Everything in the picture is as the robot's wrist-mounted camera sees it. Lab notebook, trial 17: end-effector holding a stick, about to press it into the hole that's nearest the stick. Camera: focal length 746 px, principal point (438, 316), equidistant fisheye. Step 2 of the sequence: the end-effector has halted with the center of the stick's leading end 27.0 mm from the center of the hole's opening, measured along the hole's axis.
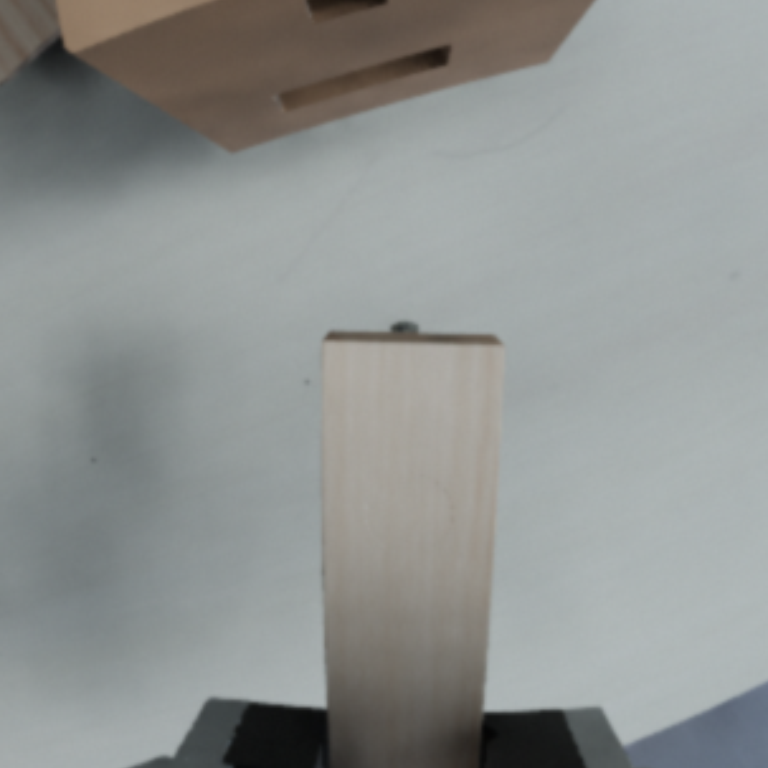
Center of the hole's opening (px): (363, 78)
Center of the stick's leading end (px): (413, 337)
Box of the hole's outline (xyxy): [271, 44, 452, 112]
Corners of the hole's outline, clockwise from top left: (271, 96), (452, 44), (446, 65), (284, 112)
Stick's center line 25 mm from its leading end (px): (406, 567)
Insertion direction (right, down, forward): [-0.28, -0.95, -0.09]
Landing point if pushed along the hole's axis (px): (336, 79)

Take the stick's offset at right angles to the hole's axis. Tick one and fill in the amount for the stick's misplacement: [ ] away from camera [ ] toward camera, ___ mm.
Toward camera, 3 mm

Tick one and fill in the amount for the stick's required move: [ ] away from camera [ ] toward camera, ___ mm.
Away from camera, 3 mm

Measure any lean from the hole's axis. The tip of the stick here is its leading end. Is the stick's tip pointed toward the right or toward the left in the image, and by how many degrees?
Toward the right, 18°

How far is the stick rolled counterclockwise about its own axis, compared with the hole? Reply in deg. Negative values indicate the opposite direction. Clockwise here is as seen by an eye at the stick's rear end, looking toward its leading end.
0

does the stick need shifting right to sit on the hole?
yes

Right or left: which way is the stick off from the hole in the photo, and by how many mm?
Left, 3 mm
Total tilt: 19°
